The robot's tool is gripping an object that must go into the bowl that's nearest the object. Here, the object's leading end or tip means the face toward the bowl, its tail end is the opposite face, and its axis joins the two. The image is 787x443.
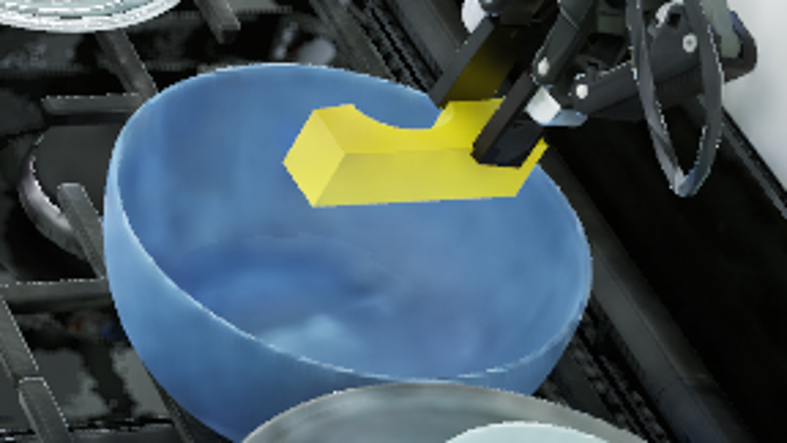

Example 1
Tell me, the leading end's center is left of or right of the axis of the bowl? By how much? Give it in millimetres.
10.4 mm right
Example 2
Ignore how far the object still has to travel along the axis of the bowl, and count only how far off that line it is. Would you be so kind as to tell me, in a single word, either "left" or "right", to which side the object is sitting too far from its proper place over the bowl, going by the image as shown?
right
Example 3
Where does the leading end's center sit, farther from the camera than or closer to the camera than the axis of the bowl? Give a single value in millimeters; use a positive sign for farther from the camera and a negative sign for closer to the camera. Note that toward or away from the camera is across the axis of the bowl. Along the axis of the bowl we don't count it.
8.7
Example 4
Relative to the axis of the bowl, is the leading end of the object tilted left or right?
Left
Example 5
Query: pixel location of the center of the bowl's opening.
(353, 215)
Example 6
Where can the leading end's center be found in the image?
(398, 177)
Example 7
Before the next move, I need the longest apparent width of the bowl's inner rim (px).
482
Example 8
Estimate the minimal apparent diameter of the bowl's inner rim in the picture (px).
283
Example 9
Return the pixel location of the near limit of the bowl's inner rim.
(306, 357)
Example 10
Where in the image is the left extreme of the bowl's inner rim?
(124, 139)
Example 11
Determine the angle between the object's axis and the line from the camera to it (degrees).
57
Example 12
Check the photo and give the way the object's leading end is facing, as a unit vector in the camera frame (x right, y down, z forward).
[-0.43, 0.72, 0.55]
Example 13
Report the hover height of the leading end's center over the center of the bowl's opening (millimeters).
14.5
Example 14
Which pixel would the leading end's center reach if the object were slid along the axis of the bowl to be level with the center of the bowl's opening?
(387, 210)
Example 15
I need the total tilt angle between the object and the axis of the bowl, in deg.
11
